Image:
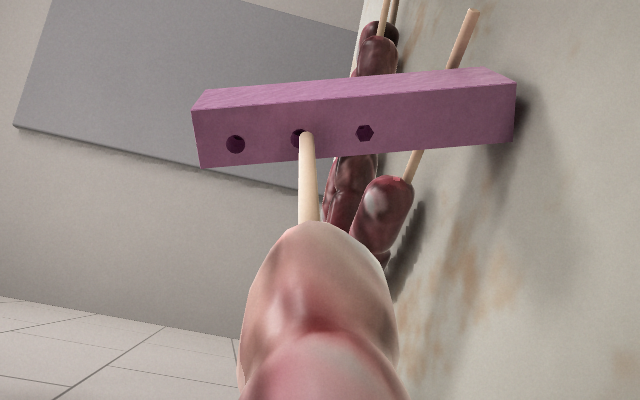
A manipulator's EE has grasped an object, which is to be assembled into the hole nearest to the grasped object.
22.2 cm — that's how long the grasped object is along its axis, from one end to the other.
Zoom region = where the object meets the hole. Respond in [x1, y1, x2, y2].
[260, 80, 360, 180]
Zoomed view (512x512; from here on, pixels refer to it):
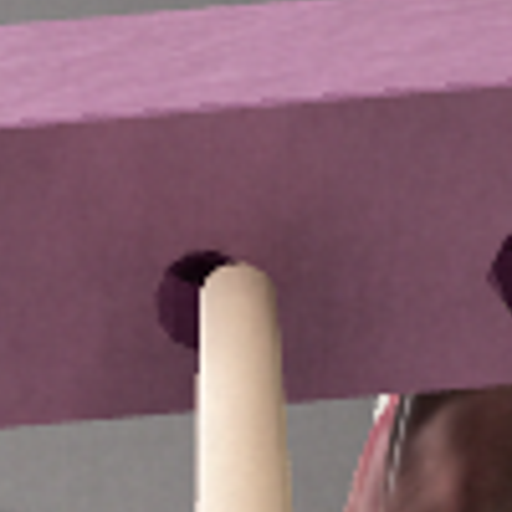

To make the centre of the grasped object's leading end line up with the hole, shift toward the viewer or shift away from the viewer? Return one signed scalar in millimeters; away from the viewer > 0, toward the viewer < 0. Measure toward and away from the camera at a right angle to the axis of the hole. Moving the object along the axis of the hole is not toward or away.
0

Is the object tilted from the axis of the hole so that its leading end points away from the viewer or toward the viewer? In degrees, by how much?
Away, 1°

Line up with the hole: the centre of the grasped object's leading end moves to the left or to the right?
Left

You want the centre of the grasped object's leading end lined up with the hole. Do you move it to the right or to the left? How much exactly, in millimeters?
Left, 2 mm
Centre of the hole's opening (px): (205, 301)
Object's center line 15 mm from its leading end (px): (242, 383)
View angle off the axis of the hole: 16°
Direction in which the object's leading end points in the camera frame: [-0.04, -0.38, 0.92]
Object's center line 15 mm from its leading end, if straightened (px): (245, 385)
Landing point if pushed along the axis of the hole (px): (237, 292)
